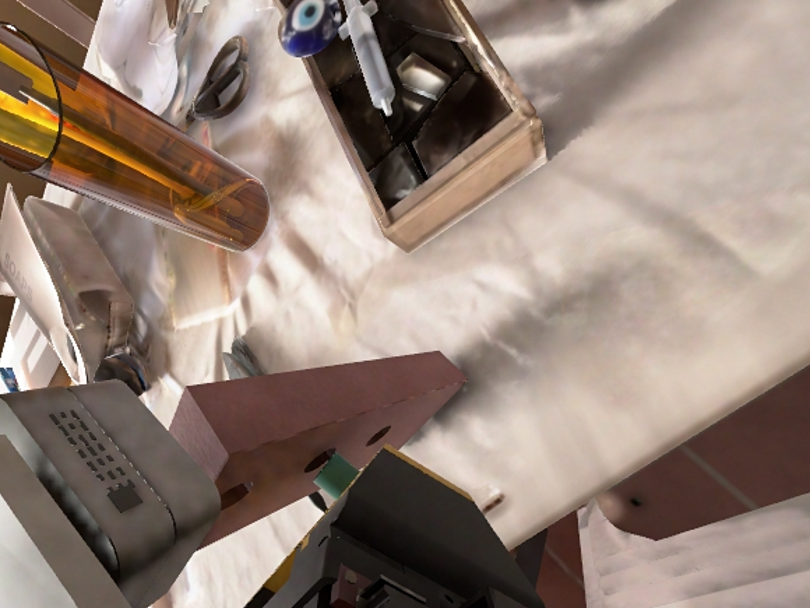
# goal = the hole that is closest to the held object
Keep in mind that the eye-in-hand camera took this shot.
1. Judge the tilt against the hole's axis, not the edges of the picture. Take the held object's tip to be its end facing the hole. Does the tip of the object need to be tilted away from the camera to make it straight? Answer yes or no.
yes

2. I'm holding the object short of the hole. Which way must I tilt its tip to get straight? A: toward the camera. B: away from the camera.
B

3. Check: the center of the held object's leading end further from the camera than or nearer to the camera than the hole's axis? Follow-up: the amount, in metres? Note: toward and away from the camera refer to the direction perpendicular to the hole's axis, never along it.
Can't tell exactly from this view: probably between 0.0190 m nearer and 0.0090 m nearer. A closer look or another angle would help.
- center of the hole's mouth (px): (320, 460)
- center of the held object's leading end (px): (324, 466)
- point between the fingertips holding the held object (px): (367, 485)
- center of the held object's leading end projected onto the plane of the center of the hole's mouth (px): (316, 455)
